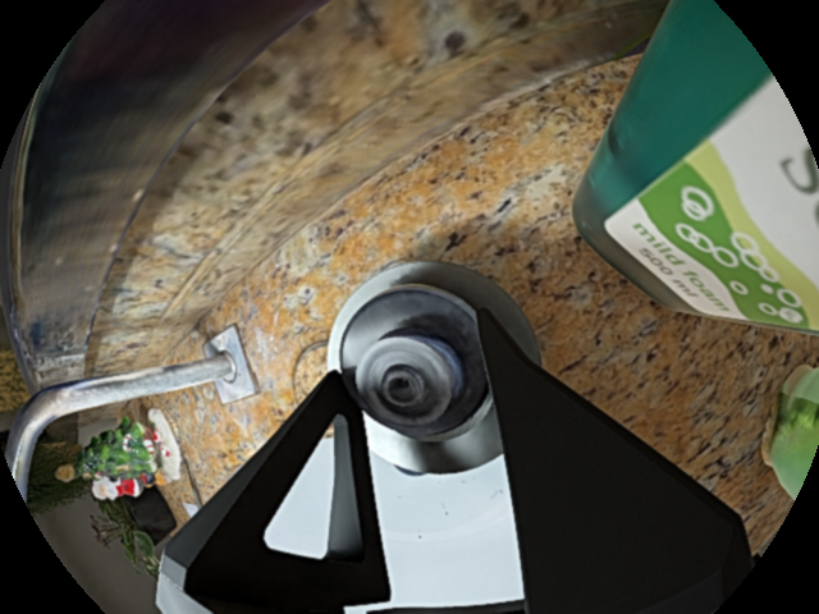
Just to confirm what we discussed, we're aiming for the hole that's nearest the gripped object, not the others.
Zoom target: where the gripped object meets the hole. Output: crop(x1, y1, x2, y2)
crop(280, 270, 580, 570)
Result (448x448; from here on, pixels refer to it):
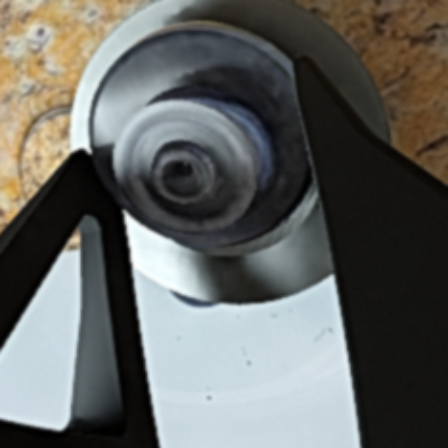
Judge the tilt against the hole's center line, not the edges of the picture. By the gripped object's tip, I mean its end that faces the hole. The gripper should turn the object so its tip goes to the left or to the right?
So the tip goes to the right.
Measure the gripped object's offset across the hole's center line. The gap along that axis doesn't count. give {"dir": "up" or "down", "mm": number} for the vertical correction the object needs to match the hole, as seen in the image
{"dir": "down", "mm": 7.1}
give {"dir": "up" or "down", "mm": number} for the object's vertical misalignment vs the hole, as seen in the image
{"dir": "up", "mm": 7.1}
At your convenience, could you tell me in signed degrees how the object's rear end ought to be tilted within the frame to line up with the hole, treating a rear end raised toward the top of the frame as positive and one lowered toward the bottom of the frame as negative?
+8°
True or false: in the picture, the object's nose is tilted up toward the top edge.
True
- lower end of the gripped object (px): (203, 137)
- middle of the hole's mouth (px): (214, 160)
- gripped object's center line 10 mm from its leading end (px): (192, 156)
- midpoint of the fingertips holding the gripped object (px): (193, 127)
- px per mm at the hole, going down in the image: 4.1
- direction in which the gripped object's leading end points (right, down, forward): [0.24, -0.19, 0.95]
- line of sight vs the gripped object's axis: 25°
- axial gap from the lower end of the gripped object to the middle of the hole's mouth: 7.9 mm
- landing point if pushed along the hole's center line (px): (213, 130)
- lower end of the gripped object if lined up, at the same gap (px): (204, 169)
